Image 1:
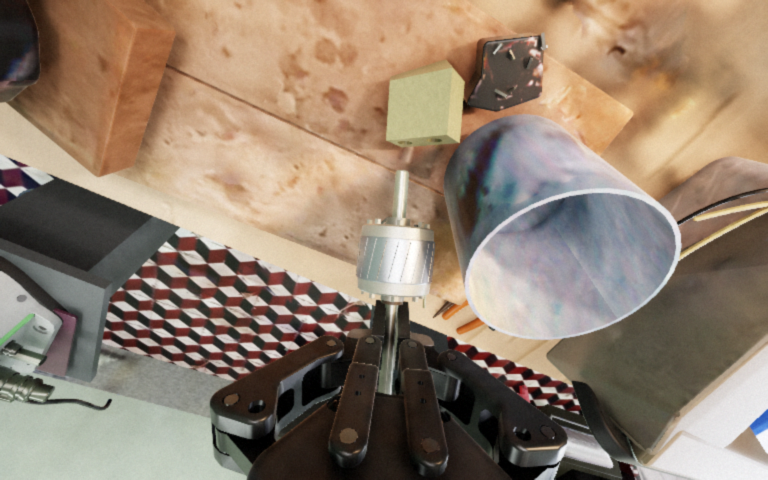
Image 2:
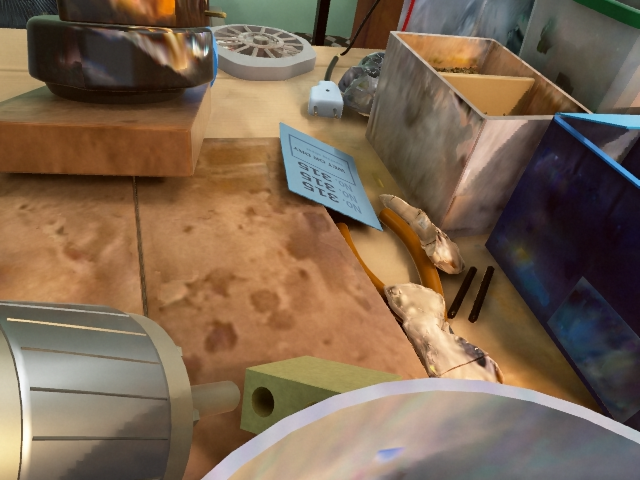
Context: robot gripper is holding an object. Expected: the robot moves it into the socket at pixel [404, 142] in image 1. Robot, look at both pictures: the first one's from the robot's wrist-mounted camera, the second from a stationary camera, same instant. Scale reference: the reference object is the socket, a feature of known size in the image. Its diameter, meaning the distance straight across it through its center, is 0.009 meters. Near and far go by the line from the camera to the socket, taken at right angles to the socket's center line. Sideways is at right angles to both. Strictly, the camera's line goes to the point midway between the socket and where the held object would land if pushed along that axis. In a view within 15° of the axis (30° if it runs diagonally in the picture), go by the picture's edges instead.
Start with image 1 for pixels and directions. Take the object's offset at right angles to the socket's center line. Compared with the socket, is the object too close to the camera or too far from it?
Too close

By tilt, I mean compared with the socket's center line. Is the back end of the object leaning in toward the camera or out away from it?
toward

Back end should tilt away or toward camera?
away
